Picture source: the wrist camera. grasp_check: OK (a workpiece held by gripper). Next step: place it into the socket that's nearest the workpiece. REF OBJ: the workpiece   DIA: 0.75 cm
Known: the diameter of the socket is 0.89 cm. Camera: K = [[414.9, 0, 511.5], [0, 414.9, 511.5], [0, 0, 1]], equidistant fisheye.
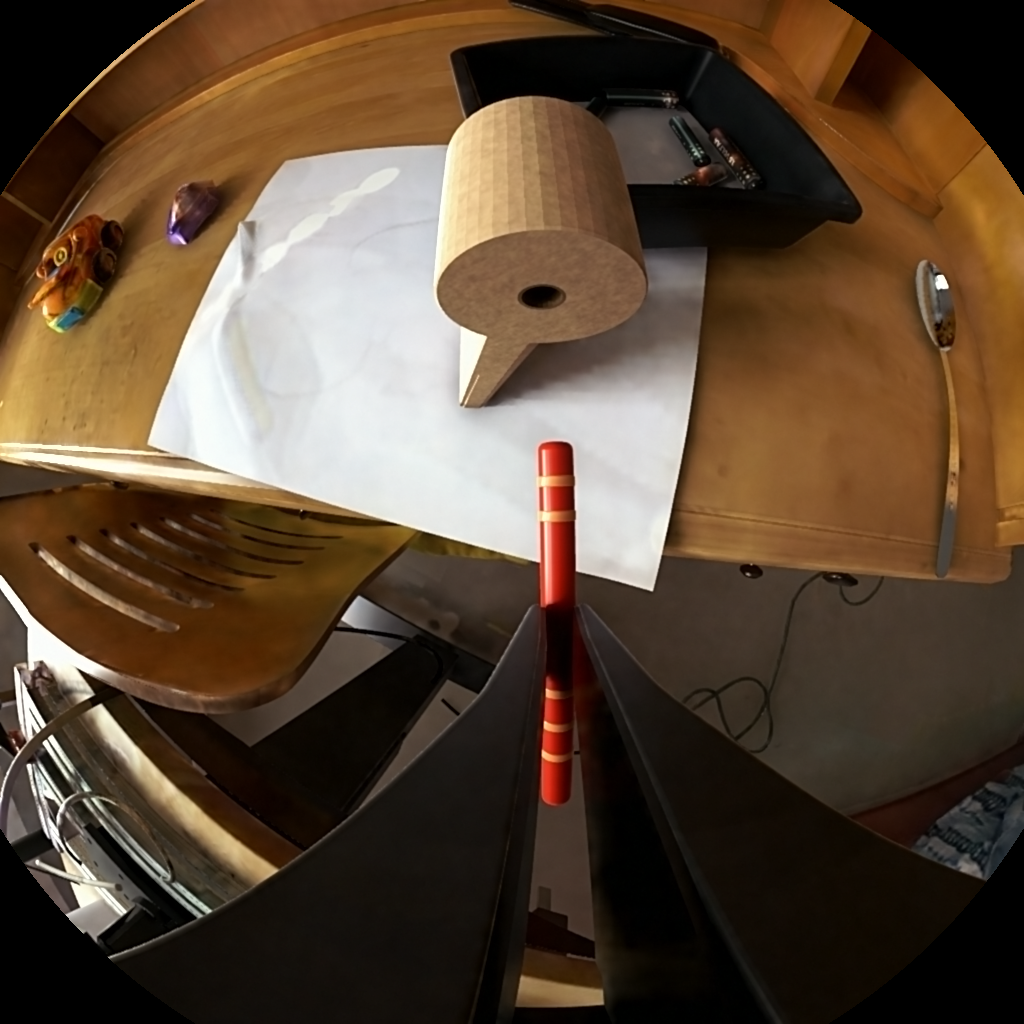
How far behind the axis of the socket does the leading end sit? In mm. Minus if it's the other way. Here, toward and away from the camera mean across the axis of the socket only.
2.3
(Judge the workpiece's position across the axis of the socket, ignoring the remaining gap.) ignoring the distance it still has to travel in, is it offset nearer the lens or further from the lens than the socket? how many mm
further from the lens, 2.3 mm
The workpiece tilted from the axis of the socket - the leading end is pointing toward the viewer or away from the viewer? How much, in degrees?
toward, 6°
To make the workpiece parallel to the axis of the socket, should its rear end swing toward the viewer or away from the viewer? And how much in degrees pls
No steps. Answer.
toward, 6°
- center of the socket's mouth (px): (541, 297)
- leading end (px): (555, 442)
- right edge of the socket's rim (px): (562, 296)
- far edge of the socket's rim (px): (542, 307)
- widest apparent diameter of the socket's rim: 41 px
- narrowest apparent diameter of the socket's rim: 22 px
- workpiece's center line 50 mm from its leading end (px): (558, 679)
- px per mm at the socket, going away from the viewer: 2.4
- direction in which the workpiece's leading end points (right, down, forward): [-0.03, -1.00, -0.04]
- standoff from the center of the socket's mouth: 32.7 mm
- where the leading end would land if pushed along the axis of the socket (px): (548, 302)
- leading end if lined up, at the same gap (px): (548, 440)
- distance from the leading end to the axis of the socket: 2.7 mm
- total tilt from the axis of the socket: 6°
